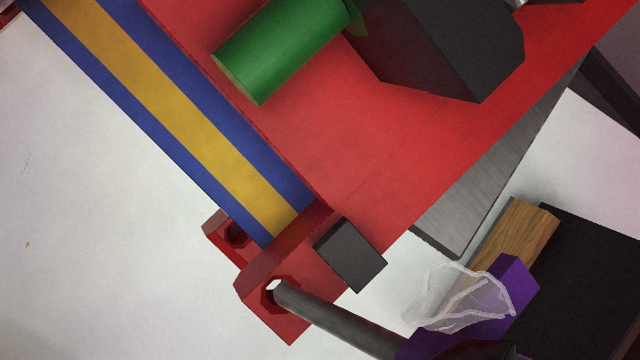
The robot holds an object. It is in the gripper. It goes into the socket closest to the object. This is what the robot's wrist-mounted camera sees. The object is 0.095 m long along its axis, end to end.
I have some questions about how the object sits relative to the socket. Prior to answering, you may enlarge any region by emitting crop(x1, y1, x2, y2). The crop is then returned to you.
crop(210, 250, 320, 360)
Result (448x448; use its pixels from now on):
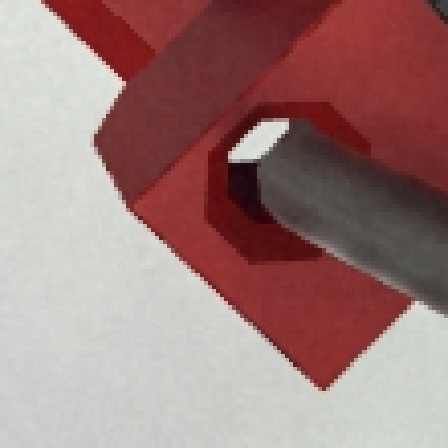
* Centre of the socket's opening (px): [288, 182]
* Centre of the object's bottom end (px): [272, 164]
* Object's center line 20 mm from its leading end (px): [407, 233]
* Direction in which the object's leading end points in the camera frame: [-0.46, -0.07, 0.88]
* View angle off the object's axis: 27 degrees
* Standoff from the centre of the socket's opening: 0.18 cm
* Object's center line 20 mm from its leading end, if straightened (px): [354, 282]
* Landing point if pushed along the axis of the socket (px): [265, 155]
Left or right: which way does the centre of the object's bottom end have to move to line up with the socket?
Right
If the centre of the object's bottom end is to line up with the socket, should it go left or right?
Right
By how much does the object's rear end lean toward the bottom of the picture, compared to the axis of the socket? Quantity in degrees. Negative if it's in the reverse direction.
-7
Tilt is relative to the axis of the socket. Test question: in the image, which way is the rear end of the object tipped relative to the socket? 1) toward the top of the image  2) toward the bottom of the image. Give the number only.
1
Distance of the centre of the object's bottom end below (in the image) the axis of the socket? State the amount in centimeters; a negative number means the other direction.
-0.21
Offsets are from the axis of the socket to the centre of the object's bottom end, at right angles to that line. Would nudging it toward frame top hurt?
Yes
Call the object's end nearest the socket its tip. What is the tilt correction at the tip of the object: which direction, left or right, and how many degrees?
Right, 10°
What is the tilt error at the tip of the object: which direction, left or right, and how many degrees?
Left, 10°
